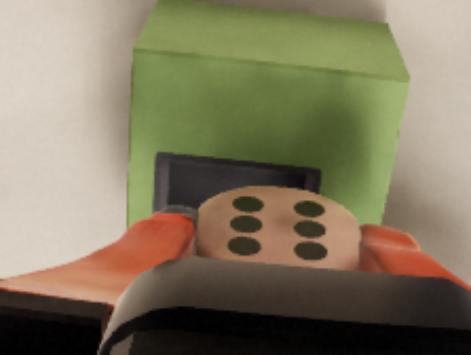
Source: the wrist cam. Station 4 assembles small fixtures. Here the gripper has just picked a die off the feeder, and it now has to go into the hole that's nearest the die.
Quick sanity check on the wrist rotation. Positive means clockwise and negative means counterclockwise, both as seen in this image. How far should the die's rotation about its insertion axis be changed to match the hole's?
2.1°
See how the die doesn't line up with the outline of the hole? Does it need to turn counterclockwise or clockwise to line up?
clockwise
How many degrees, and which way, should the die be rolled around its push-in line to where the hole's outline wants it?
2.1° clockwise.
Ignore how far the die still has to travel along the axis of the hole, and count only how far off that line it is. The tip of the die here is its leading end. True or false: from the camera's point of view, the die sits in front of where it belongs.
True
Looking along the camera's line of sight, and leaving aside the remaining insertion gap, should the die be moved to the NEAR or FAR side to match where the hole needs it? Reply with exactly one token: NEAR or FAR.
FAR
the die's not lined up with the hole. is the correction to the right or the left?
to the left
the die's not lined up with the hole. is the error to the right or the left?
to the right
